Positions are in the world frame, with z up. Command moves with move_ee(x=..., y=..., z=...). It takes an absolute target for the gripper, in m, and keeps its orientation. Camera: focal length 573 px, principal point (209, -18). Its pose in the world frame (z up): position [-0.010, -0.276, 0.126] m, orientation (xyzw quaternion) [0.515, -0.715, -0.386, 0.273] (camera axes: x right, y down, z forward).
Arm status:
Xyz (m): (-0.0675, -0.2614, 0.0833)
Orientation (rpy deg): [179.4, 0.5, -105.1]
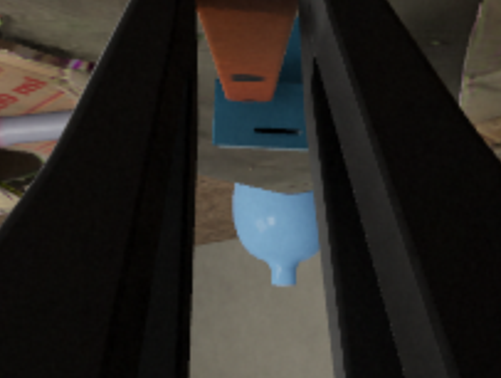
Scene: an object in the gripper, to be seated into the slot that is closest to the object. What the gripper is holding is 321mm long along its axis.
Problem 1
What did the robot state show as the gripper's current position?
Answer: (-0.0675, -0.2614, 0.0833)
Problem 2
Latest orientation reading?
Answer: [179.4, 0.5, -105.1]
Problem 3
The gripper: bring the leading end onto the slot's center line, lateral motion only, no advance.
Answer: move_ee(x=-0.0723, y=-0.2693, z=0.0926)
